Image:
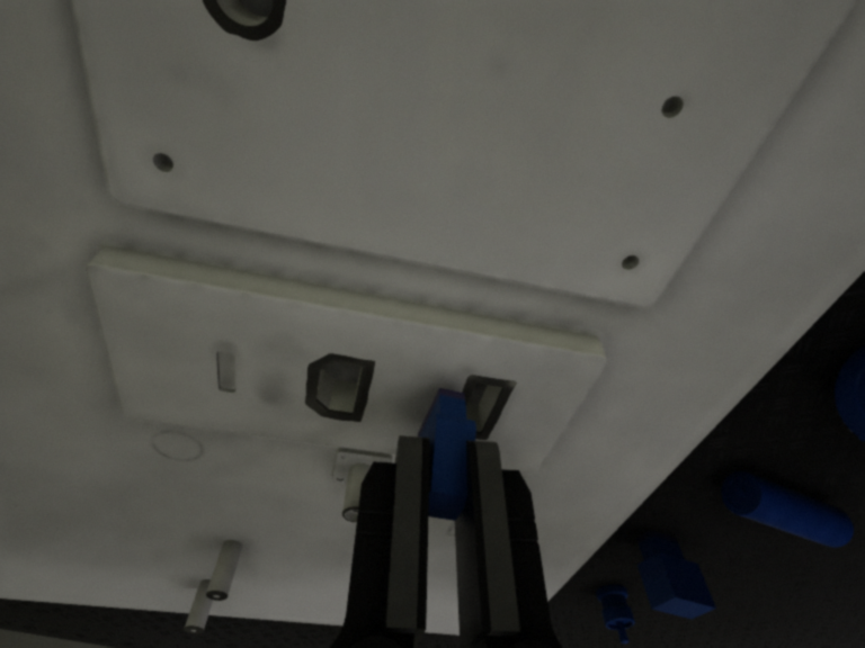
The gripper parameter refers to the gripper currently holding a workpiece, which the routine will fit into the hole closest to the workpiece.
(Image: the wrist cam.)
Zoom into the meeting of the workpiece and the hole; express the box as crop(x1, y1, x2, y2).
crop(360, 350, 560, 550)
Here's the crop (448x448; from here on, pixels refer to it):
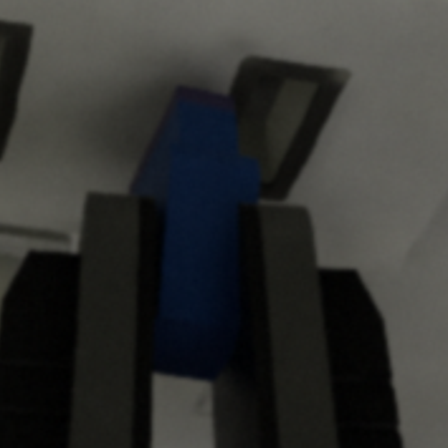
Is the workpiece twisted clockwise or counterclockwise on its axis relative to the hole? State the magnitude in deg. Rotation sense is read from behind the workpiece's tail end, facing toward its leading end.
4 deg clockwise
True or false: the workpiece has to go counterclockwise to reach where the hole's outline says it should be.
True.
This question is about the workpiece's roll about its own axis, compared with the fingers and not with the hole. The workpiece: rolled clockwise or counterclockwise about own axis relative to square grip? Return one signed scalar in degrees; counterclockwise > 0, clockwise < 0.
-11
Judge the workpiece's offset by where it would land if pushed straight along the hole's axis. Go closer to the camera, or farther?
Farther.
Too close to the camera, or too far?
Too close.
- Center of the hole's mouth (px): [266, 134]
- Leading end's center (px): [179, 143]
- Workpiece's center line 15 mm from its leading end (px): [183, 254]
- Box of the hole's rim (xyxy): [218, 76, 318, 186]
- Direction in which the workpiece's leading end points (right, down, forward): [-0.01, -0.63, 0.78]
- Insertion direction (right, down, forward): [-0.01, -0.64, 0.77]
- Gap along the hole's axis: 3.0 mm
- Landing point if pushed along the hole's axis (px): [179, 123]
